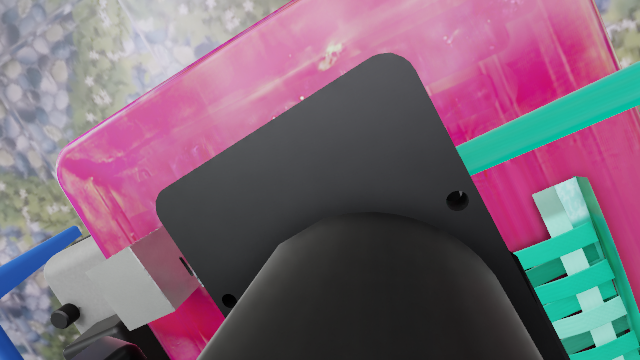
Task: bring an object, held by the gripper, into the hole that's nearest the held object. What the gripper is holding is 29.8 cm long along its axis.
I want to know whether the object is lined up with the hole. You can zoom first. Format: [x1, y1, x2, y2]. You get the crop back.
[130, 230, 230, 330]
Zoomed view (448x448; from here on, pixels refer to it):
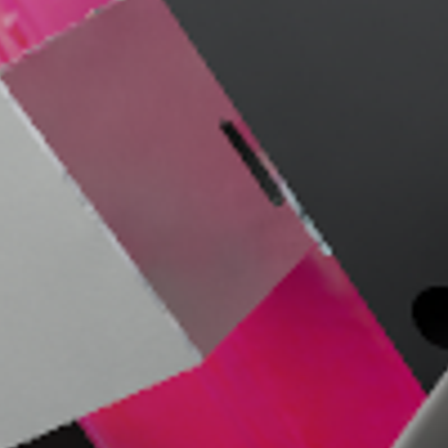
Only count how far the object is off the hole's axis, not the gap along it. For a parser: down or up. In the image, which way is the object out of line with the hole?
down
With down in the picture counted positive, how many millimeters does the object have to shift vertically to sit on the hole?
-10.9 mm
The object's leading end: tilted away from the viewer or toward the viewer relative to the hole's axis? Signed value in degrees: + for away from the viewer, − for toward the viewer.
3
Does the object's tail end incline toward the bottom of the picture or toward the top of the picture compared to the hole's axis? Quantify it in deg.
1° down
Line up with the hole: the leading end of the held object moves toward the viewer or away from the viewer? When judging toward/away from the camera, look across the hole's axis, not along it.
Away
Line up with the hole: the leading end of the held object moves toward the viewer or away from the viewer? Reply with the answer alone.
Away
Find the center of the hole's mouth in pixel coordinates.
(251, 162)
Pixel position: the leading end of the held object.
(298, 215)
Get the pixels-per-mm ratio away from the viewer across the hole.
5.1
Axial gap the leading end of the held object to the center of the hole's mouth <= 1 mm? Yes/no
No
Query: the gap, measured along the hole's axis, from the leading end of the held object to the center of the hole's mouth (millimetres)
7.0
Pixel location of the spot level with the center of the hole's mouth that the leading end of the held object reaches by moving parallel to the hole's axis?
(268, 229)
